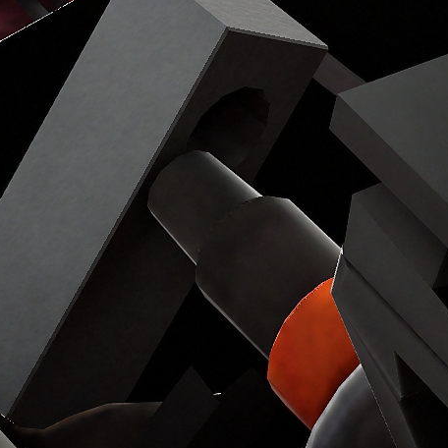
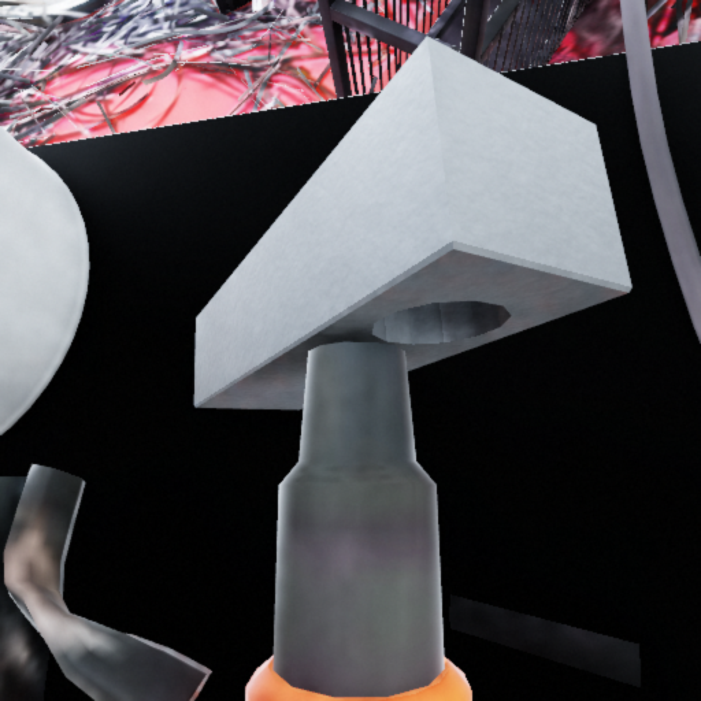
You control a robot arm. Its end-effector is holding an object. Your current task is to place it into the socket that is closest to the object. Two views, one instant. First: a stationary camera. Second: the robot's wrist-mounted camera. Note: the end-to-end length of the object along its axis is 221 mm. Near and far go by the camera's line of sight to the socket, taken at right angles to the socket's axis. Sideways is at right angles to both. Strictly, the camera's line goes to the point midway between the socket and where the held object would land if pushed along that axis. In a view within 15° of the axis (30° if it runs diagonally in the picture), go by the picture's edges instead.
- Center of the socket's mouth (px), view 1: (227, 134)
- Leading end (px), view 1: (181, 184)
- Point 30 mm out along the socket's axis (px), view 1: (346, 233)
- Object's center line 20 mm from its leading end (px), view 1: (254, 255)
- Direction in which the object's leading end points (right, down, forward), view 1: [-0.60, -0.57, 0.56]
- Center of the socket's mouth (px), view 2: (439, 325)
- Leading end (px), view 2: (356, 354)
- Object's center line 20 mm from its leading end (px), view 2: (357, 500)
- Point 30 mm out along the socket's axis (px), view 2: (466, 560)
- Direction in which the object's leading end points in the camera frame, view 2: [0.00, -0.97, 0.25]
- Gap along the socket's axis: 2.4 mm
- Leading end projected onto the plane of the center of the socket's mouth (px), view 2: (355, 338)
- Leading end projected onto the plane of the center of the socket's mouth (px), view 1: (172, 176)
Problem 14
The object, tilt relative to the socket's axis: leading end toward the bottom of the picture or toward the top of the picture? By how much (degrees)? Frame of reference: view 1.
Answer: 3° up
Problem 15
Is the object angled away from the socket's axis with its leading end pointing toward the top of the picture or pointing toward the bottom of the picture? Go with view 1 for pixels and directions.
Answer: Up
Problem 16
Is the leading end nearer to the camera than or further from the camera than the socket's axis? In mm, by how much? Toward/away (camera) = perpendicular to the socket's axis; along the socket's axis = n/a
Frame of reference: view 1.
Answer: 4.5 mm nearer
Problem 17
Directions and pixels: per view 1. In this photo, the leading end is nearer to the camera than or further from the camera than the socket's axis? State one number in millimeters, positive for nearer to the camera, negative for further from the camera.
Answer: 4.5
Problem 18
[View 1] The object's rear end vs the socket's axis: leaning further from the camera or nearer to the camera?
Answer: Nearer
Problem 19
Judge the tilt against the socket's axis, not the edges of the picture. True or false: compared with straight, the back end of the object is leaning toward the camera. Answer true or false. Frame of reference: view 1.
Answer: true
